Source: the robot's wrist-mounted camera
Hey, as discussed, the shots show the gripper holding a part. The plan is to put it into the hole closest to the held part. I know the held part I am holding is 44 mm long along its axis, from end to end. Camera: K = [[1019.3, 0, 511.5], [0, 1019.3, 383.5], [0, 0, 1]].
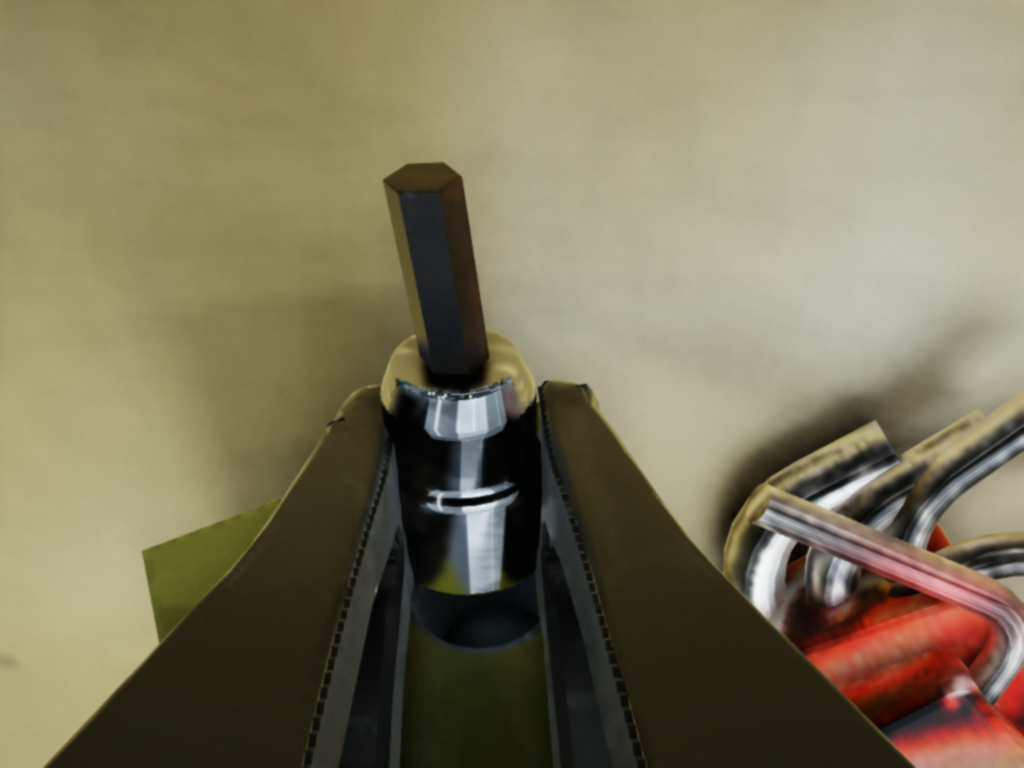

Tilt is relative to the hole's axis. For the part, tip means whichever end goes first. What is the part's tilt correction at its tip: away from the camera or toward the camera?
The tip needs 14° away from the camera.

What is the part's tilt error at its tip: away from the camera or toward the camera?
The tip is off by 14° toward the camera.

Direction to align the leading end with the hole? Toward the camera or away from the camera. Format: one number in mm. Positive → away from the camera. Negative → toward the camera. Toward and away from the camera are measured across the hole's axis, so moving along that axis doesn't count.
0.1

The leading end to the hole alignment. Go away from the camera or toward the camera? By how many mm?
0.1 mm away

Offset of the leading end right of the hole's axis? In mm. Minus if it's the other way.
0.2

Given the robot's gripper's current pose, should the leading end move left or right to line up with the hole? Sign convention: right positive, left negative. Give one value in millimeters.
-0.2

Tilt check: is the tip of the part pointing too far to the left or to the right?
left

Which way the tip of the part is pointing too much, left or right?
It points too much to the left.
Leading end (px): (470, 545)
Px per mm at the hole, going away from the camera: 8.2
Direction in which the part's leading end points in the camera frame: [0.05, 0.75, 0.66]
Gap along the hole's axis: 10.0 mm
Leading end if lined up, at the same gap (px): (467, 544)
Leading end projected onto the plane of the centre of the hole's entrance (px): (481, 581)
